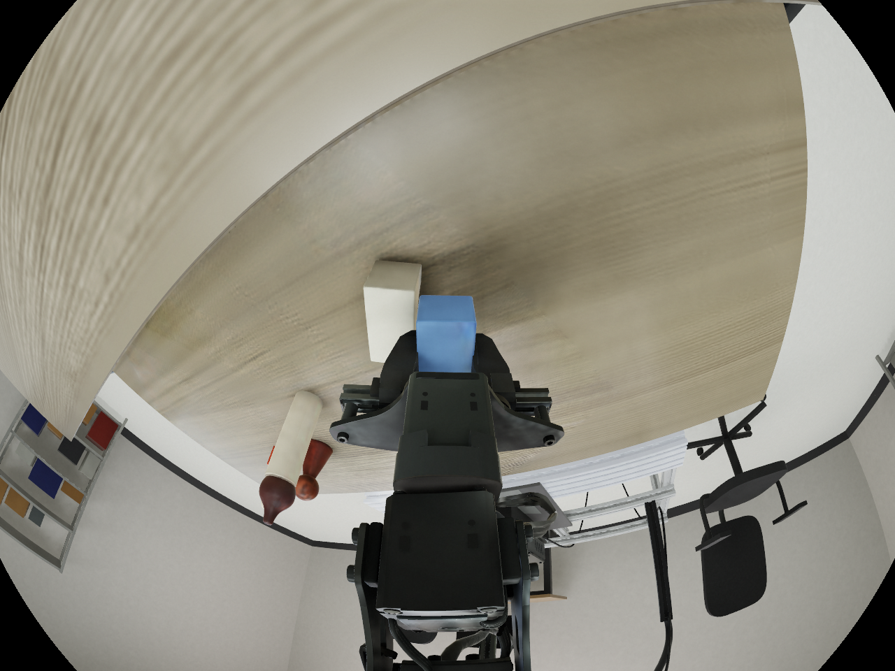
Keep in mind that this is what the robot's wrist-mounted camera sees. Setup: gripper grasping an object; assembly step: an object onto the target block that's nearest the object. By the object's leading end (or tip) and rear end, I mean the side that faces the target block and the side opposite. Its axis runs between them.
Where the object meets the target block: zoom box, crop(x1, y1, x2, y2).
crop(260, 170, 580, 490)
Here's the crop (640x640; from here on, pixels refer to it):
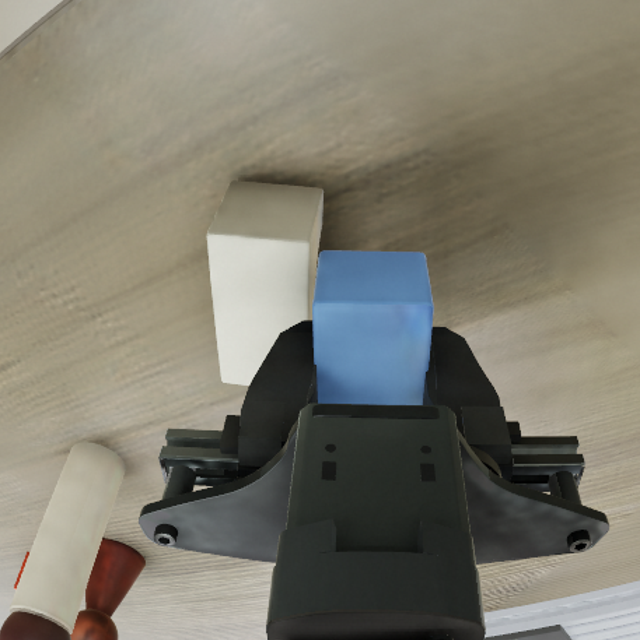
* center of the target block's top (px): x=260, y=321
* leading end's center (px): x=370, y=342
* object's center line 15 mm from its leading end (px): x=370, y=374
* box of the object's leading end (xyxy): [318, 248, 425, 422]
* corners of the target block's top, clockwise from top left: x=205, y=233, x=310, y=243, x=307, y=394, x=220, y=383
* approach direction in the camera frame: [0.07, -0.68, 0.73]
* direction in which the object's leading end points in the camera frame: [-0.01, -0.55, 0.83]
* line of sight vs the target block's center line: 44 degrees
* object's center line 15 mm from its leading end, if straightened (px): x=366, y=380
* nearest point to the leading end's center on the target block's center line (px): x=255, y=336
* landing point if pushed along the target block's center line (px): x=371, y=327
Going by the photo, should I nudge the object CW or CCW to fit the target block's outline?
Nudge it 4° CW.
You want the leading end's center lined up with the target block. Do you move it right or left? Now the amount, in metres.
0.0332 m left
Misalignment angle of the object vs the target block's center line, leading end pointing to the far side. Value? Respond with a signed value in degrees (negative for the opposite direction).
+10
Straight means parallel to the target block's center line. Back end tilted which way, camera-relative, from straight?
Toward the camera.
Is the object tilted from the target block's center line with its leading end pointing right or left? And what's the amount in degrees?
3 degrees left
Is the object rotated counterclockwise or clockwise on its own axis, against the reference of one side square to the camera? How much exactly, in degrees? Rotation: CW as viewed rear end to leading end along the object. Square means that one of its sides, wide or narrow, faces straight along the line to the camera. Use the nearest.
1 degree clockwise
